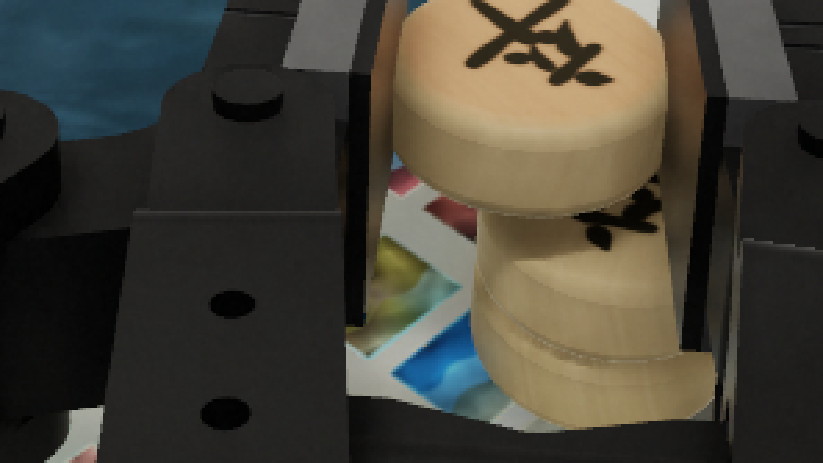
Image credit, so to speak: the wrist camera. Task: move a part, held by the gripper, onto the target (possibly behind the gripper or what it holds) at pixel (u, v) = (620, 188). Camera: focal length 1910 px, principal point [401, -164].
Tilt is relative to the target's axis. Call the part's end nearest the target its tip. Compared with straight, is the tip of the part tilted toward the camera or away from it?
The tip is tilted 5° toward the camera.

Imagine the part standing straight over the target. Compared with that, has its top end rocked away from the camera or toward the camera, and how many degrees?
Away from the camera, 5 degrees.

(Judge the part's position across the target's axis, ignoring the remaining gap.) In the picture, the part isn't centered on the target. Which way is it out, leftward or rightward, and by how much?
Leftward, 9.0 mm

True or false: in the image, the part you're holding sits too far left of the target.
True
